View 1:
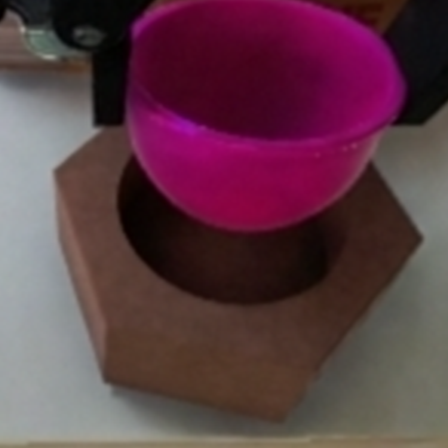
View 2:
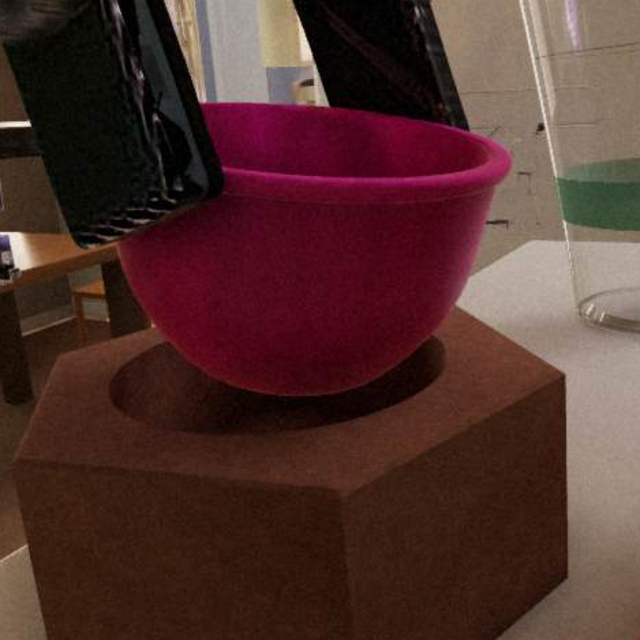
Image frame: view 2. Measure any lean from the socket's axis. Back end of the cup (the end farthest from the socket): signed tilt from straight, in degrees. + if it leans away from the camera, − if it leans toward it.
-8.5°

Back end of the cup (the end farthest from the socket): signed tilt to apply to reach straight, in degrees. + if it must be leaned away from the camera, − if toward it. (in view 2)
8.5°

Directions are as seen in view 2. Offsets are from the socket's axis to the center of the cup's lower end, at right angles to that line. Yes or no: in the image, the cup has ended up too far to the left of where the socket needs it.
No

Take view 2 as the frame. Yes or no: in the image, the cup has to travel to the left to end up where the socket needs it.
Yes

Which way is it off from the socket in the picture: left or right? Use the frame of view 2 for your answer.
Right

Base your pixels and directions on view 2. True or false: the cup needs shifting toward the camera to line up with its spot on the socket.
False

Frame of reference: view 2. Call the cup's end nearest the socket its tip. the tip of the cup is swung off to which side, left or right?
left

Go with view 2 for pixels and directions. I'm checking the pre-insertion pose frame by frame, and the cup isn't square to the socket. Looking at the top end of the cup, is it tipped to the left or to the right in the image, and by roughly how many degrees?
To the right, about 9.2°

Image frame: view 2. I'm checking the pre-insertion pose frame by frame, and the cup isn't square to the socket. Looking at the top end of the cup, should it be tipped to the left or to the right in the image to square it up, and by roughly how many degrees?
To the left, about 9.2°
